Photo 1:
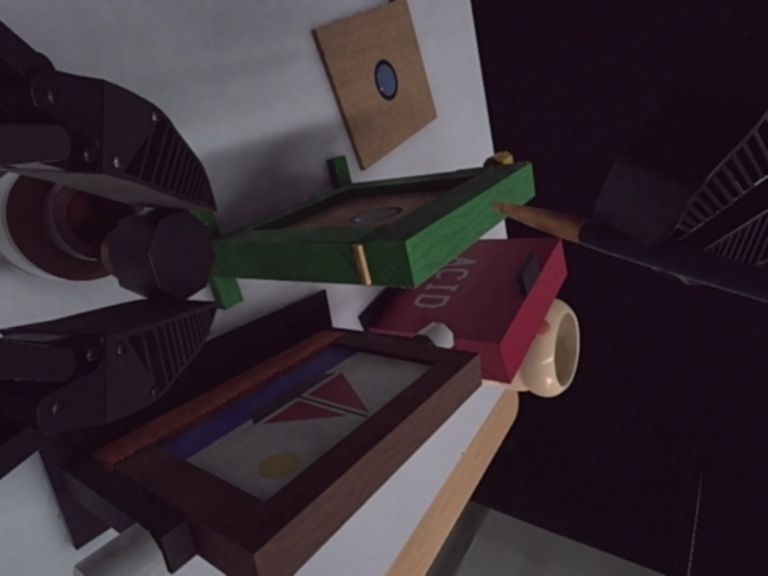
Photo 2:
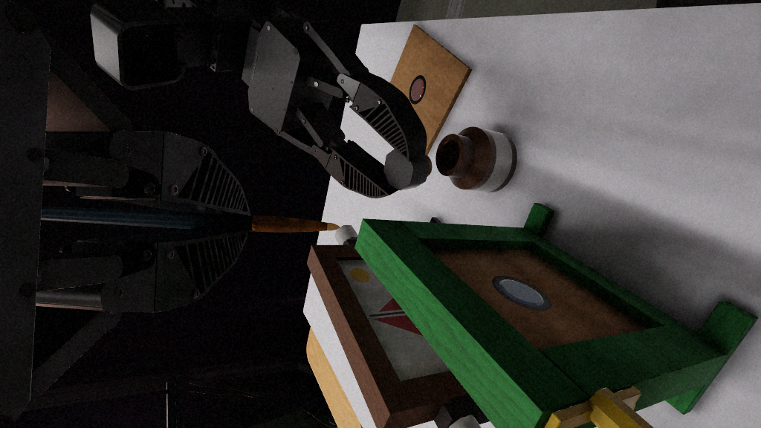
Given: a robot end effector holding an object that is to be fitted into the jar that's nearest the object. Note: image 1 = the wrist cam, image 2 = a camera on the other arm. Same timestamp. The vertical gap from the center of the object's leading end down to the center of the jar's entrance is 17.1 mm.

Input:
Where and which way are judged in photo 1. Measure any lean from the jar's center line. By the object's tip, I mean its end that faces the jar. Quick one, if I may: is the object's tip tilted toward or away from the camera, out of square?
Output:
Toward
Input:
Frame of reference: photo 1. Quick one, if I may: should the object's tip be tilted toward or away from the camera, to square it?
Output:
Away
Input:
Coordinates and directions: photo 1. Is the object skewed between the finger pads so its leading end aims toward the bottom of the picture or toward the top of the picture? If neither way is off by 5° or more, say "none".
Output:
none
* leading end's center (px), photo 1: (123, 253)
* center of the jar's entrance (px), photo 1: (103, 216)
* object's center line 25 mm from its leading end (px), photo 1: (176, 254)
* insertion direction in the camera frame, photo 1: [-0.79, -0.05, 0.61]
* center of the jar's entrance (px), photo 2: (448, 155)
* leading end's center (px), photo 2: (423, 165)
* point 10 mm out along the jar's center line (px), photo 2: (439, 153)
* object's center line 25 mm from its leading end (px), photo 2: (401, 168)
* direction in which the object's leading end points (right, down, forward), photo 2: [0.73, -0.17, 0.66]
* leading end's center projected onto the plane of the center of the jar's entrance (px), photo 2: (439, 168)
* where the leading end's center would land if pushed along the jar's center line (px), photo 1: (103, 253)
